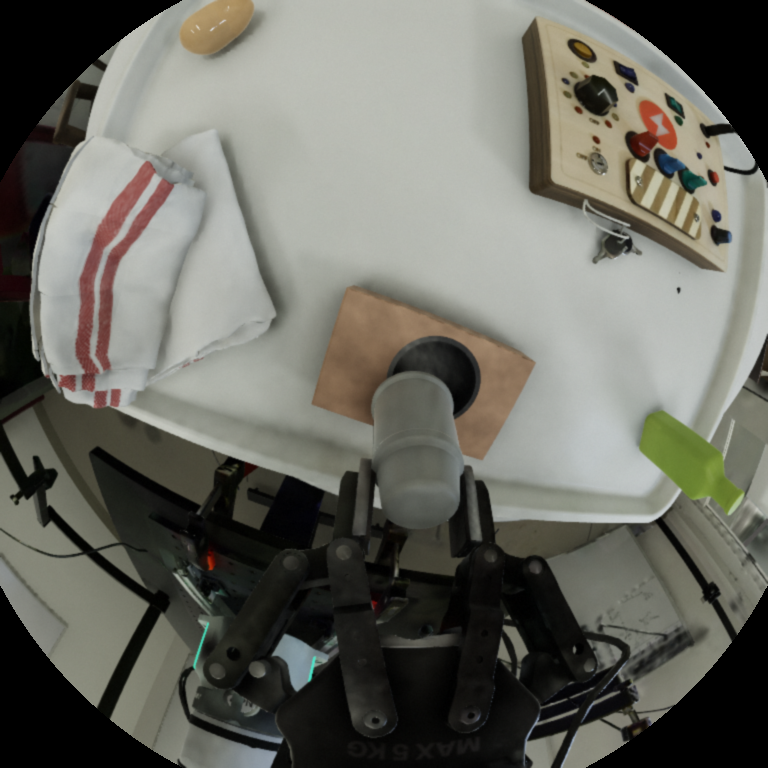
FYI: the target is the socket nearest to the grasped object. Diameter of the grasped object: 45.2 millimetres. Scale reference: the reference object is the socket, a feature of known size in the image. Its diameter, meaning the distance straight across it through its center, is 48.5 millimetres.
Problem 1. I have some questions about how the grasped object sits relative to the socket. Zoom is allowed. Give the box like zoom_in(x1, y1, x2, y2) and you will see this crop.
zoom_in(260, 200, 570, 510)
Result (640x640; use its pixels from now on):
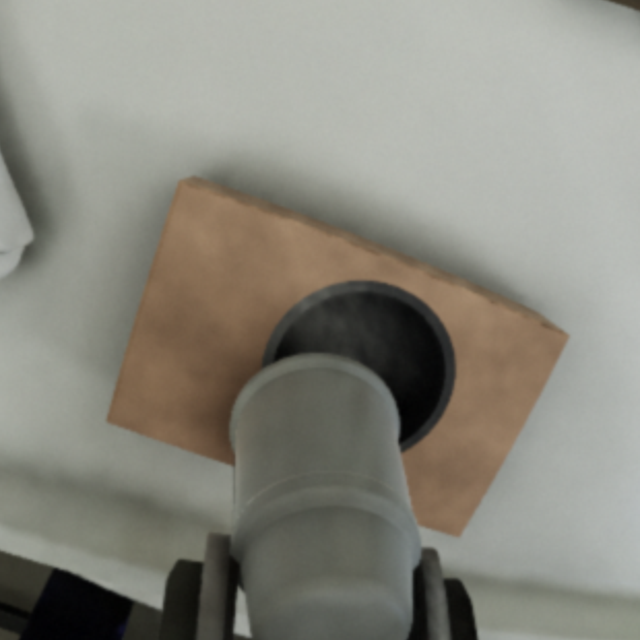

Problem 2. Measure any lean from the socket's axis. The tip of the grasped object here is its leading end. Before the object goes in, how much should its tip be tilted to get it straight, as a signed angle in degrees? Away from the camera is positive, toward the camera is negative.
+7°

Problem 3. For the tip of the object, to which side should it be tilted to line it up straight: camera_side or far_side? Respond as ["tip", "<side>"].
["tip", "far_side"]

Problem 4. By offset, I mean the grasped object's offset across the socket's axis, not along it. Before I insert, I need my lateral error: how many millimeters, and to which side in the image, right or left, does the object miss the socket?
14.6 mm, left

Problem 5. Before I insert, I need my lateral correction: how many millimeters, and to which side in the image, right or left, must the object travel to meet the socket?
14.6 mm, right

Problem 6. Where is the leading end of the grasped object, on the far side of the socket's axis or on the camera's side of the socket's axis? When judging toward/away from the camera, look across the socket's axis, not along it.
far side

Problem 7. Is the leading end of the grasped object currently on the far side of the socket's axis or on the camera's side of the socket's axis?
far side
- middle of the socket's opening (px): (359, 377)
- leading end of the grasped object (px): (314, 427)
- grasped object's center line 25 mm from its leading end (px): (319, 484)
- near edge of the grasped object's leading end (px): (298, 352)
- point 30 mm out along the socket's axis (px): (373, 424)
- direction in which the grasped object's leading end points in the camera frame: [0.03, -0.47, 0.88]
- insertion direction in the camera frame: [0.05, -0.36, 0.93]
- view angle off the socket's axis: 22°
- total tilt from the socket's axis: 7°
